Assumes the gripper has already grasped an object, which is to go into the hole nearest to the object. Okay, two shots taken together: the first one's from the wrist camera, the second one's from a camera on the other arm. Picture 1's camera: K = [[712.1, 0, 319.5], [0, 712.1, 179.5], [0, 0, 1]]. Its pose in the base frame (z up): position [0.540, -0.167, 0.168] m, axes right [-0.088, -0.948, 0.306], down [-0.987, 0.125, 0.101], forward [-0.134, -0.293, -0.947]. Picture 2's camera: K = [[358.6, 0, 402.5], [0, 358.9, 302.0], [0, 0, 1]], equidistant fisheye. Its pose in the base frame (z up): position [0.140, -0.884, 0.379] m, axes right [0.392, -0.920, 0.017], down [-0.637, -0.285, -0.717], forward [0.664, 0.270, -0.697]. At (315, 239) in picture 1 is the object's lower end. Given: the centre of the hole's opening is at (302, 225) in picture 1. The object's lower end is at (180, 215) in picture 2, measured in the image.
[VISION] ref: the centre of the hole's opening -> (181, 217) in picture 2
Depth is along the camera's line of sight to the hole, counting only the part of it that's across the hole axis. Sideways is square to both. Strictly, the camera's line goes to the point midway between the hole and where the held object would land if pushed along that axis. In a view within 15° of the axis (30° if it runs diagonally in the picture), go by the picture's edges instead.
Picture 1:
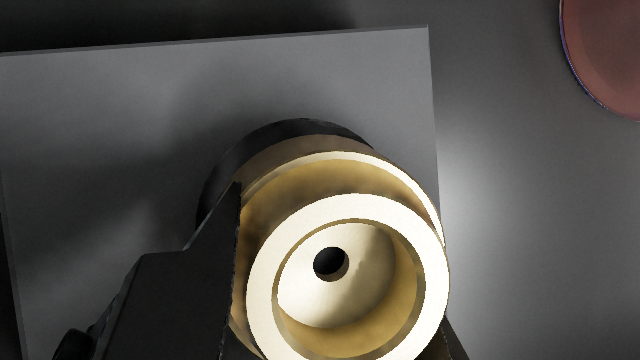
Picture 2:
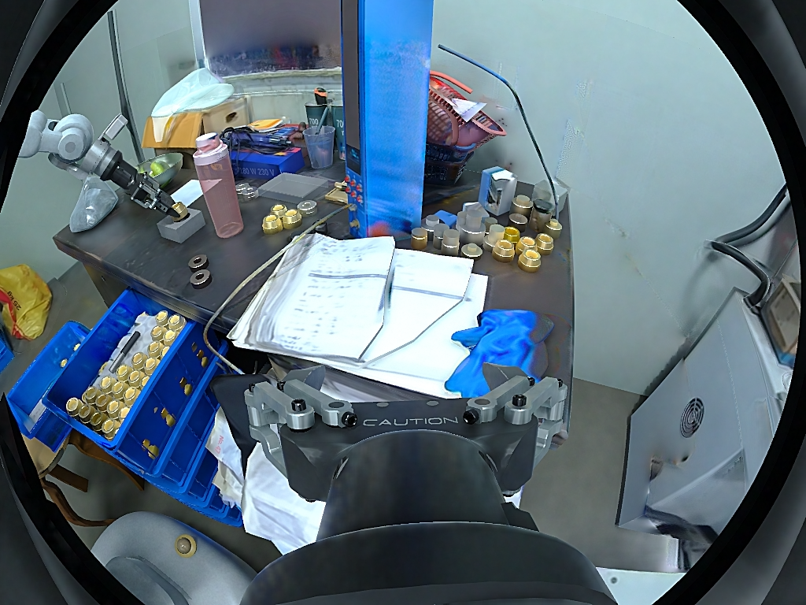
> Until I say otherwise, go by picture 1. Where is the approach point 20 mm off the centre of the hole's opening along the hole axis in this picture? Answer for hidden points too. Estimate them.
(336, 244)

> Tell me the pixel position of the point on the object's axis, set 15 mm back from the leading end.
(333, 267)

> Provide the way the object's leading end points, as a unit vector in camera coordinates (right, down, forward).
[-0.20, -0.23, 0.95]

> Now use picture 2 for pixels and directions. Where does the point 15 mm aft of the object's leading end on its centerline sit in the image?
(177, 210)

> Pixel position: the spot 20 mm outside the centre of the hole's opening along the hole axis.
(179, 209)

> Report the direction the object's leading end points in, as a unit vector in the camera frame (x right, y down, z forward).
[0.14, 0.67, 0.73]

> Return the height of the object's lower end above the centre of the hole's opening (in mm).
5 mm

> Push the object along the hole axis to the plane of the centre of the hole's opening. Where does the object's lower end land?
(181, 217)

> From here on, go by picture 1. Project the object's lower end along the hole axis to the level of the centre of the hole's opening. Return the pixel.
(307, 234)

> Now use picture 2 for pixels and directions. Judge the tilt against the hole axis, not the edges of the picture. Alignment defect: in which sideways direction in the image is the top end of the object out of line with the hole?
Left

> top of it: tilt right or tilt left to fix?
right

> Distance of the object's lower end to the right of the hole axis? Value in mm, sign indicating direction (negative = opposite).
-1

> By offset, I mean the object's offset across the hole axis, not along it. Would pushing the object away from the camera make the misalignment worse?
No

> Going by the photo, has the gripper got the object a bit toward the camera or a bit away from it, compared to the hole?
A bit toward the camera, 2 mm.
